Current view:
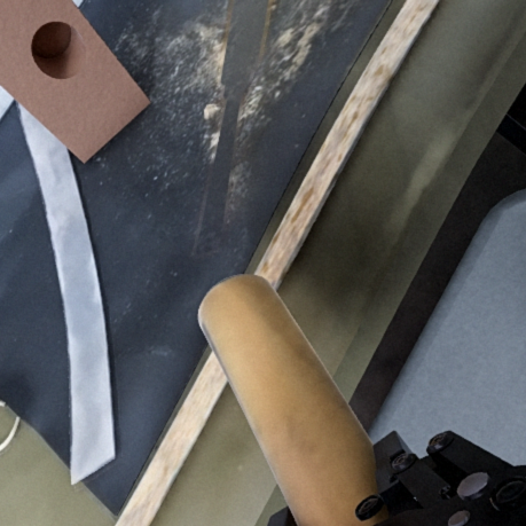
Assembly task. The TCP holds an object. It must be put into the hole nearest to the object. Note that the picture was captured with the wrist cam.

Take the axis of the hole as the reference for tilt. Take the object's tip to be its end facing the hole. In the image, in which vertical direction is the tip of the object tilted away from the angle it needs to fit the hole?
Down
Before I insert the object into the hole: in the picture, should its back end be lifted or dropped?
Dropped
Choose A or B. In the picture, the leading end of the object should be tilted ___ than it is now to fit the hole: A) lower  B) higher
B
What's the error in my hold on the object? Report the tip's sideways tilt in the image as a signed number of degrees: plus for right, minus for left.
6°
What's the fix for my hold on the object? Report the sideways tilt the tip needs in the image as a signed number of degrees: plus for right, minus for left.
-6°
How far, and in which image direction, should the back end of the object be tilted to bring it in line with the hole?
6° to the right
